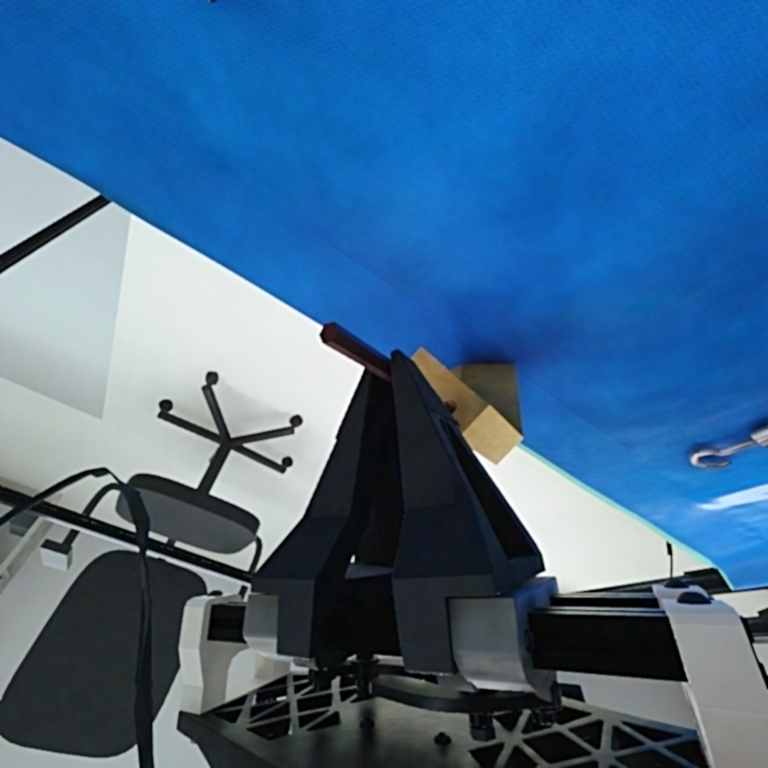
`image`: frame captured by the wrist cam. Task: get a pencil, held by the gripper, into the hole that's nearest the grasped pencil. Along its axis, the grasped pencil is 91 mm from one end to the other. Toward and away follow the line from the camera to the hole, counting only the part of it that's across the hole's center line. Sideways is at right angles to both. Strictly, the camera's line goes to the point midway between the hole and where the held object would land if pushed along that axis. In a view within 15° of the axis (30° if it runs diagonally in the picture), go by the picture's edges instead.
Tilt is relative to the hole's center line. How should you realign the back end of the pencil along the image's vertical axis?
Tilt it up
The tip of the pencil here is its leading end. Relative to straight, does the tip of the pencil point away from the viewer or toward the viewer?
away
